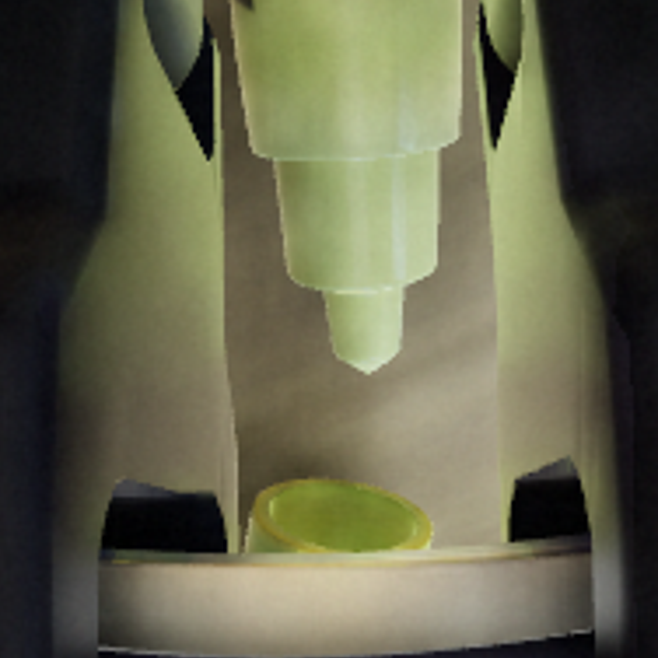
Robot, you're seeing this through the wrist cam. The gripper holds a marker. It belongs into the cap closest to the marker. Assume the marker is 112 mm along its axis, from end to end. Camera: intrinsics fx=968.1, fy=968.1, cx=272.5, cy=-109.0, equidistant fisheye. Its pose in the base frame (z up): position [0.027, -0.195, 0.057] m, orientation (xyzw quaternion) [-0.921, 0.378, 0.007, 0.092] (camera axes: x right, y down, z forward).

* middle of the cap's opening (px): (343, 516)
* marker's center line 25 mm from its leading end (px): (350, 68)
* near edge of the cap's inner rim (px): (336, 549)
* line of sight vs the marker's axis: 67°
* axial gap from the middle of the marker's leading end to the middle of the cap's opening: 15.0 mm
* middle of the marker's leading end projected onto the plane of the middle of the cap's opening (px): (338, 532)

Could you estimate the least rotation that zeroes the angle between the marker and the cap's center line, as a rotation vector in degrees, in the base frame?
[-2, 3, -12]

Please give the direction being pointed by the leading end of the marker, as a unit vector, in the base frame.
[-0.65, -0.76, -0.06]

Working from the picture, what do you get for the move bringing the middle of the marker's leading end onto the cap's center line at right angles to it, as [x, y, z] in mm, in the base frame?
[0.2, -0.3, -3.2]

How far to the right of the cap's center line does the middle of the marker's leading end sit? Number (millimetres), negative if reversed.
-0.2

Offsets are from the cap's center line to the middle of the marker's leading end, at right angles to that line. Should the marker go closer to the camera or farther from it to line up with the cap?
Farther

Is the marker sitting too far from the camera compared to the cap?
No

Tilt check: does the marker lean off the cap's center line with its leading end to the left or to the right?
right

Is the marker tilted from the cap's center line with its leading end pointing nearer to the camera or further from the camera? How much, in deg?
further, 4°
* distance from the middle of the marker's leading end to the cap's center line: 3.3 mm
